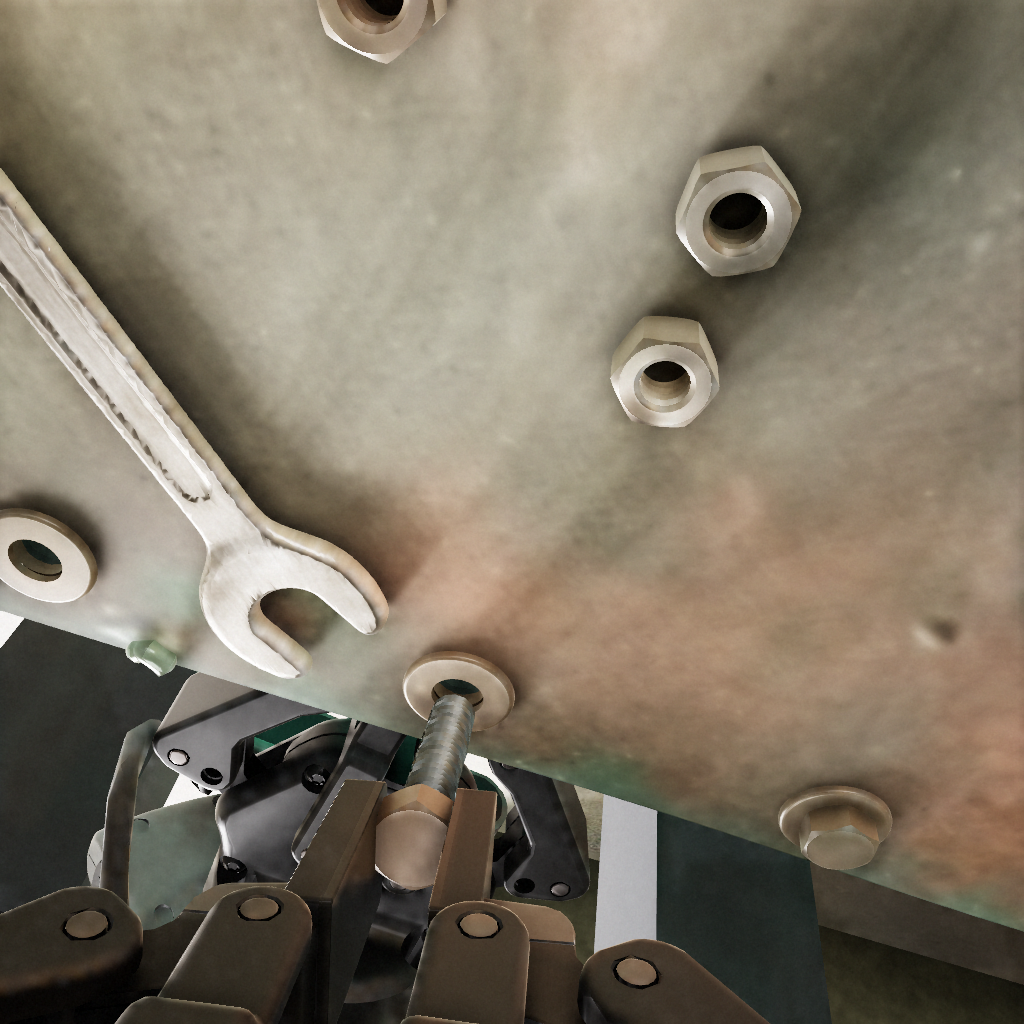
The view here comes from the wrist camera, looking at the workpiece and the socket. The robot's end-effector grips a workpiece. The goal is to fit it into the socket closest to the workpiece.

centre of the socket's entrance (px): (457, 696)
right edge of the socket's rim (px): (483, 702)
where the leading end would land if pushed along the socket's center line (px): (457, 694)
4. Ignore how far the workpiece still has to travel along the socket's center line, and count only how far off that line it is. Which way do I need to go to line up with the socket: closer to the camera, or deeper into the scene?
Deeper into the scene.
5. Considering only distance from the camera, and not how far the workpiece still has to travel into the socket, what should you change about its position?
Move it farther from the camera
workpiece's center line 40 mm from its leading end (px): (420, 825)
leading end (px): (453, 712)
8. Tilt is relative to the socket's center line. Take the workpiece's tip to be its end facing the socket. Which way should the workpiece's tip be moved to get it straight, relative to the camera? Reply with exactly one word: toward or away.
toward
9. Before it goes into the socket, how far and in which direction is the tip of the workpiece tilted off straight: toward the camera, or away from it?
22° away from the camera
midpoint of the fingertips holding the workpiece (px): (419, 841)
